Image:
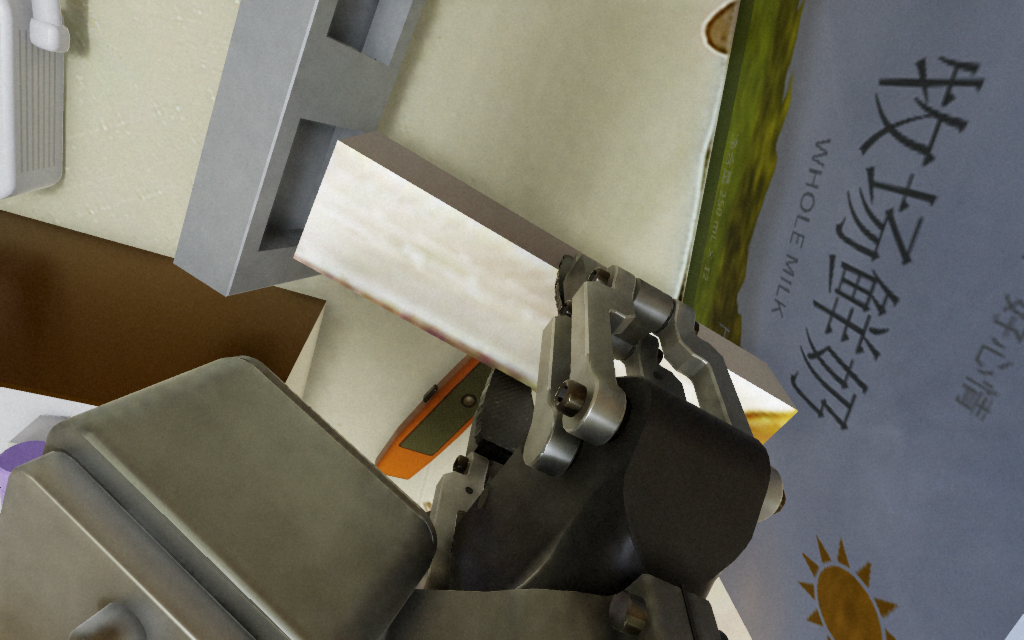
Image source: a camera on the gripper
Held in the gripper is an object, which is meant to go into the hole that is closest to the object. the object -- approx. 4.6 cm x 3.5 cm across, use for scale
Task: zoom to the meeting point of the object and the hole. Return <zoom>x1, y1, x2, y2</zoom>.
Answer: <zoom>260, 0, 770, 510</zoom>
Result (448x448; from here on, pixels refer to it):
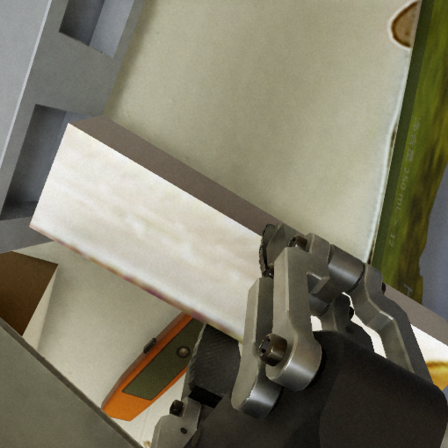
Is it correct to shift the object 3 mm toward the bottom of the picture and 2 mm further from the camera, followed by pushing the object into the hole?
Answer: No. Swing the object's back end 14° nearer to the camera, pivoting on its leading end. Twist it 6° clockwise, as seen from its back end. Then make that move, and push it straight in.
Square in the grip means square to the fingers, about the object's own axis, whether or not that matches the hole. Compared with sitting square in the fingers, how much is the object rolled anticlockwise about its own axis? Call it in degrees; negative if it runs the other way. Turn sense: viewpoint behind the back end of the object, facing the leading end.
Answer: -1
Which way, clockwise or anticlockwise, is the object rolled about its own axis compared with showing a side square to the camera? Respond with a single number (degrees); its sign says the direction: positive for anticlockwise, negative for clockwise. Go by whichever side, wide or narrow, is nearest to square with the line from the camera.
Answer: 22
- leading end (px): [67, 168]
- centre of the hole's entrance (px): [47, 165]
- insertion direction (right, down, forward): [-0.85, -0.51, 0.13]
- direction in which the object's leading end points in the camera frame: [-0.86, -0.49, -0.12]
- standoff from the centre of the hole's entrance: 9 mm
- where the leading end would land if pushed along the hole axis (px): [49, 158]
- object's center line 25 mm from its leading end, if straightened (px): [116, 197]
